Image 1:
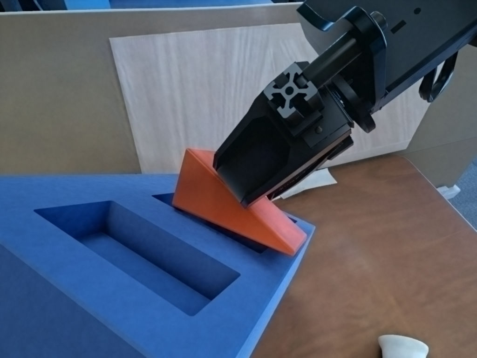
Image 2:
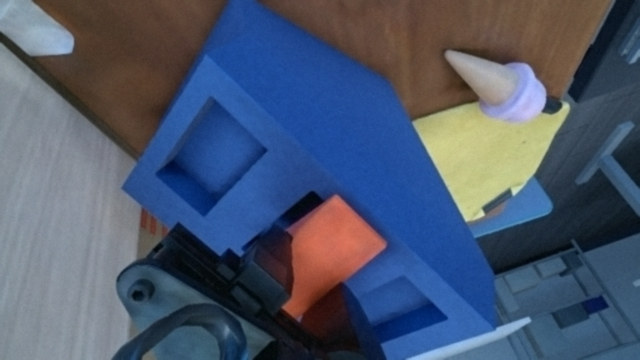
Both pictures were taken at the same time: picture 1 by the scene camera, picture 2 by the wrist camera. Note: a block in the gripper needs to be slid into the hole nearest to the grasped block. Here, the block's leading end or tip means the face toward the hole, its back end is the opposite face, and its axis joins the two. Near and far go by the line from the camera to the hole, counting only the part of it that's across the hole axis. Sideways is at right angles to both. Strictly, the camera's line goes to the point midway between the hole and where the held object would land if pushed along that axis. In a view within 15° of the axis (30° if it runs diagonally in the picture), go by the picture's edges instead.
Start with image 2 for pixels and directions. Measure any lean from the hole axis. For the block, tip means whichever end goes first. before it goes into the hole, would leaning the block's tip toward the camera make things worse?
yes

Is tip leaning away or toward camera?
toward

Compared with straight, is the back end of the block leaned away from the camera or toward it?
Away from the camera

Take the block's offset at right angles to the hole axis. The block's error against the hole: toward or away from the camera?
Toward

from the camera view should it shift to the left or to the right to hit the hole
to the left
